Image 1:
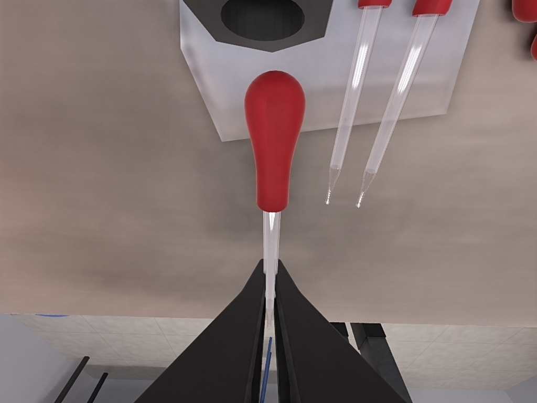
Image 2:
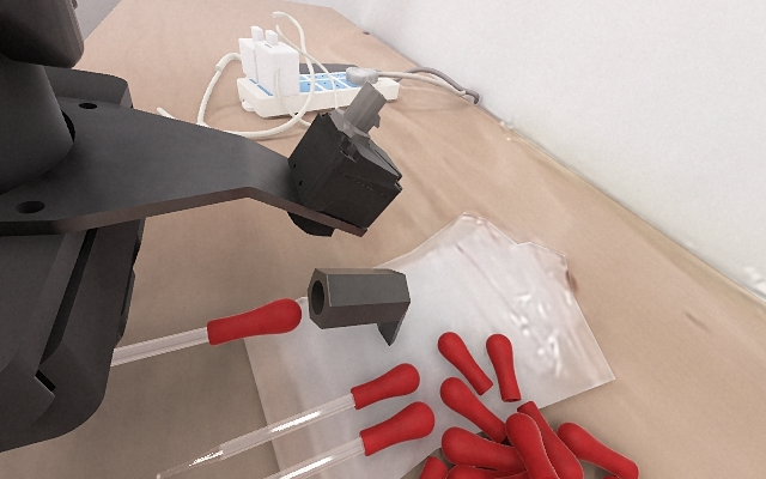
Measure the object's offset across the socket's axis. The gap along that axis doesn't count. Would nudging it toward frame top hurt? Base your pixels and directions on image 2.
No
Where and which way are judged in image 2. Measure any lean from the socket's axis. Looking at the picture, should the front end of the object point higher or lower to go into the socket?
lower
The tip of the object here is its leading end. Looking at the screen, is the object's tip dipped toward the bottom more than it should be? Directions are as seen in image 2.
No
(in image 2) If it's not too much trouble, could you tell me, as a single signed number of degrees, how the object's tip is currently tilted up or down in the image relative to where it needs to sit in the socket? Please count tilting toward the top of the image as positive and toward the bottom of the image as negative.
+10°
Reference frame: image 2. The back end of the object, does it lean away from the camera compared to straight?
Yes
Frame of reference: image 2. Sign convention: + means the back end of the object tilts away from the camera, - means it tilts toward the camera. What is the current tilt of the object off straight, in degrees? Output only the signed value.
+14
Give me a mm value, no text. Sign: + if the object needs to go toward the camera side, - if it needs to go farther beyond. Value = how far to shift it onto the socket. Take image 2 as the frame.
3.3
